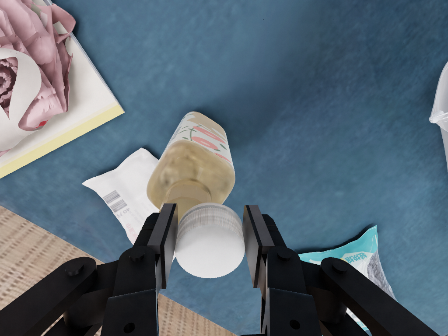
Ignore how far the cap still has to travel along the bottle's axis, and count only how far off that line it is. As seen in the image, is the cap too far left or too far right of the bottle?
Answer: Too far right

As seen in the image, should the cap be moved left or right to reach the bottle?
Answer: Left

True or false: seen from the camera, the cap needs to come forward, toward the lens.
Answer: True
